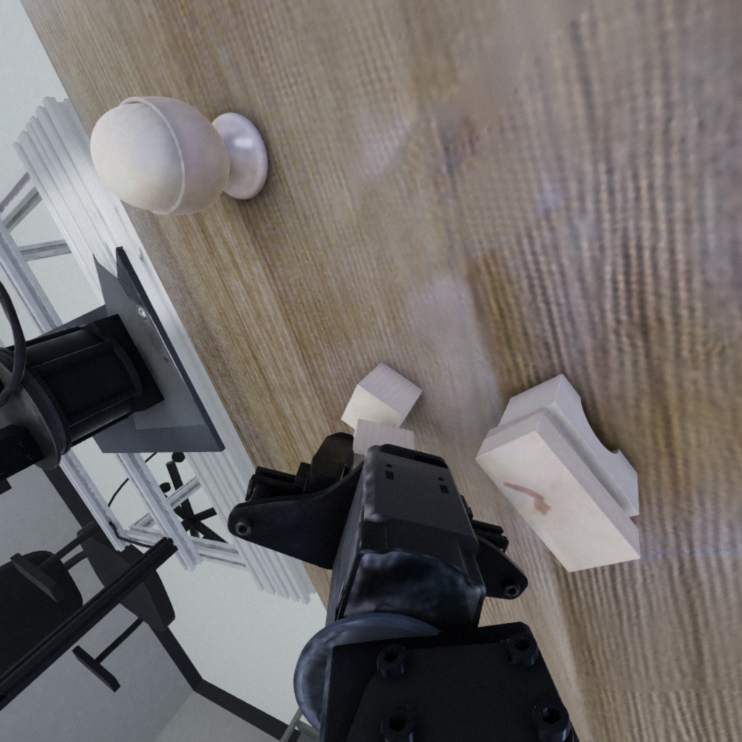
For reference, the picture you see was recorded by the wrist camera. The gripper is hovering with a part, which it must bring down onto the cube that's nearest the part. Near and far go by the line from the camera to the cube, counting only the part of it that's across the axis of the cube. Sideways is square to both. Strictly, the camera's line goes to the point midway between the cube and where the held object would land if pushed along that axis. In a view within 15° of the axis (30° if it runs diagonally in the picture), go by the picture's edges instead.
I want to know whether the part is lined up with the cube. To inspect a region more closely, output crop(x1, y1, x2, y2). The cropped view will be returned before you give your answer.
crop(290, 340, 480, 530)
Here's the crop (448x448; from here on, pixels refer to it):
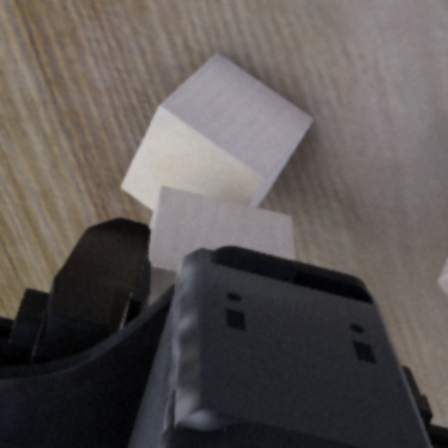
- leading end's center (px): (210,252)

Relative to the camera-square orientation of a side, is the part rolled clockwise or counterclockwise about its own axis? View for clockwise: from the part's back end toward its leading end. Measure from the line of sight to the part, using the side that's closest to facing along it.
clockwise

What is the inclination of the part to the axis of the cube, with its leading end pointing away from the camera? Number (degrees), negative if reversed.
+16
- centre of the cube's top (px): (188,184)

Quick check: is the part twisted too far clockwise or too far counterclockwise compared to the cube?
counterclockwise

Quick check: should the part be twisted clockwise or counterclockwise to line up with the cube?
clockwise

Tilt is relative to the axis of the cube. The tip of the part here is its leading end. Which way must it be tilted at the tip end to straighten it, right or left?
right
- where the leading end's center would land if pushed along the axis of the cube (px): (239,215)
